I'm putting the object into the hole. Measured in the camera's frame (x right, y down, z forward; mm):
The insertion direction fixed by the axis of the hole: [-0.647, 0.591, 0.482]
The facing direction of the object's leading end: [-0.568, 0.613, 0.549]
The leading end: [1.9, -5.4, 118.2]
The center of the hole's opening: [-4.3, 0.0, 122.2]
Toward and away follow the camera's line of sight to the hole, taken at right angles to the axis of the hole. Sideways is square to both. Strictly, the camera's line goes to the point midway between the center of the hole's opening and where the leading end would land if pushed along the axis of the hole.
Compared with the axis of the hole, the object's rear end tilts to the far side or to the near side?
near side
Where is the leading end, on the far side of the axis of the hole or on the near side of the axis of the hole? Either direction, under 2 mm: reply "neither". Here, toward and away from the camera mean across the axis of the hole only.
neither
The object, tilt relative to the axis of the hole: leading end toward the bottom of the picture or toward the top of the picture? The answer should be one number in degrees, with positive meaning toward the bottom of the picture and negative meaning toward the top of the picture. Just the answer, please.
4
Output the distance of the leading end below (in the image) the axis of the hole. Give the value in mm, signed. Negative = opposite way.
0.2
